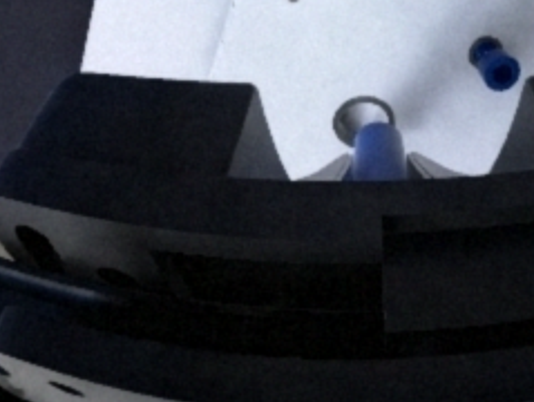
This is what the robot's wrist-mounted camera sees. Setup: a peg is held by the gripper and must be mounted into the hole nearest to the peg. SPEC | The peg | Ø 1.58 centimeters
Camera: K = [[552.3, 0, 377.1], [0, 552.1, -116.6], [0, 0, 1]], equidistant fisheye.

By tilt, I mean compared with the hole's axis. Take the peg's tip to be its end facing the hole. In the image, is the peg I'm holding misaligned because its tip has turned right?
Yes
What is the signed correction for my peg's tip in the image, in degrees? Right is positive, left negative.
-4°
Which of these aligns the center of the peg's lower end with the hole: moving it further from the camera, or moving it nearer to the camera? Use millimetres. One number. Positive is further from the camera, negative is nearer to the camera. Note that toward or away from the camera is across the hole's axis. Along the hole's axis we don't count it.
-0.7
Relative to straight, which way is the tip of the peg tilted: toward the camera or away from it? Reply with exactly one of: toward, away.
away
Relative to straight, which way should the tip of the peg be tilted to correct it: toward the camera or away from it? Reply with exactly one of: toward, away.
toward
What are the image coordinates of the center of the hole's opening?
(364, 123)
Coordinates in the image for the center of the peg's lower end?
(378, 142)
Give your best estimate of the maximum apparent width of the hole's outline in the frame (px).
49 px
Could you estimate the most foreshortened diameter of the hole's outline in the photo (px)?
40 px
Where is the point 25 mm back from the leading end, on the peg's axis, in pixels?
(380, 174)
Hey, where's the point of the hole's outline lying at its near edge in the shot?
(359, 102)
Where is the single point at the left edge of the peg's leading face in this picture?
(355, 146)
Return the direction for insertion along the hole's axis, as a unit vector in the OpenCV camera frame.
[-0.12, -0.10, 0.99]
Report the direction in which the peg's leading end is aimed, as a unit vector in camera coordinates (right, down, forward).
[-0.02, 0.09, 1.00]
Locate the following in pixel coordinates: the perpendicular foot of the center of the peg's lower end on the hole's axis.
(367, 143)
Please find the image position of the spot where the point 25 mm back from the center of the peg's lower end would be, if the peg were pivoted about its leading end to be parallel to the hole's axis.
(388, 186)
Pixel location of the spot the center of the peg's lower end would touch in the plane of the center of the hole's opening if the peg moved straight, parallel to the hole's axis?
(374, 123)
